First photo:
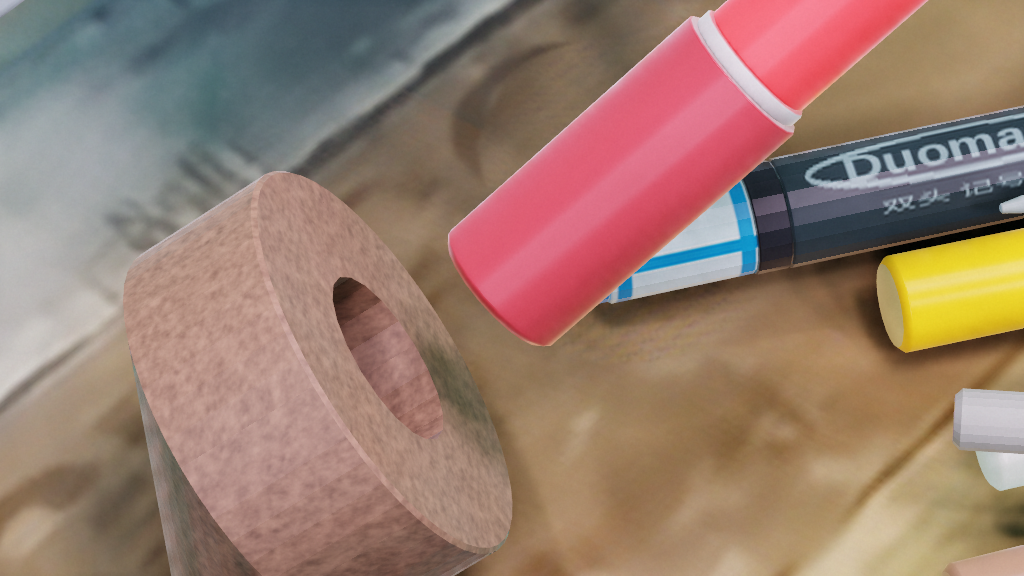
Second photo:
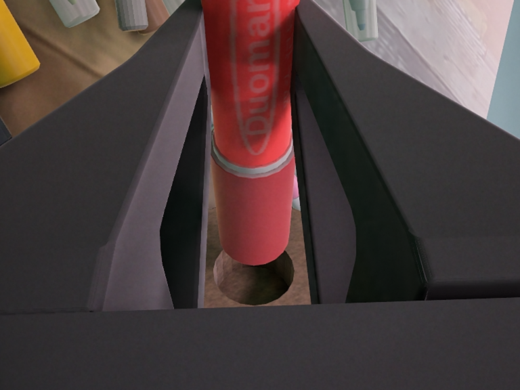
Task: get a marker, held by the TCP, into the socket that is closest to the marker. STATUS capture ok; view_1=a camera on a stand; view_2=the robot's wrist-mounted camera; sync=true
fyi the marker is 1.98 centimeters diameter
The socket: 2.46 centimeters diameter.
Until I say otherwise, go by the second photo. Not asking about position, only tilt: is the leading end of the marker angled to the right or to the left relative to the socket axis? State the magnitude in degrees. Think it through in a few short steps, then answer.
Leading end at (254, 235)
50 mm back along its center line: (252, 123)
If it were straight, that would be at (255, 96)
The difference has a component of 2.4 px to the left
At about 4.56 px/mm, that's 2.4 / 4.56 = 0.5 mm
Its back end leans asin(0.5 / 50) = 1° that way, so its leading end points to the right
Answer: right, 1 deg
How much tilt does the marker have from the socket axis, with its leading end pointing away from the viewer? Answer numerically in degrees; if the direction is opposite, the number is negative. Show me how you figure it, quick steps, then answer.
If it were straight, the marker would be seen about 38° from end-on
It's seen about 29° from end-on
Its back end leans 38 - 29 = 9° toward the viewer, so its leading end points away from the viewer
Answer: 9
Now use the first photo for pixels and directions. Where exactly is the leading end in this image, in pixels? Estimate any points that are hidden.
(495, 292)
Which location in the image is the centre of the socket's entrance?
(388, 357)
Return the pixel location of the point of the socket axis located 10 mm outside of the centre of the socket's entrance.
(450, 319)
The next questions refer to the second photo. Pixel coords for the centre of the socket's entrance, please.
(253, 270)
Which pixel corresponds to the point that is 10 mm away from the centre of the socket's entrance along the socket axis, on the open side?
(253, 250)
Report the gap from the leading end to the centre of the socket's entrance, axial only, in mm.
17.2 mm
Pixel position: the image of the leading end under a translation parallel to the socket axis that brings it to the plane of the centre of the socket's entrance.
(254, 270)
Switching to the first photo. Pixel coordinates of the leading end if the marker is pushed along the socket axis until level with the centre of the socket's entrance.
(388, 358)
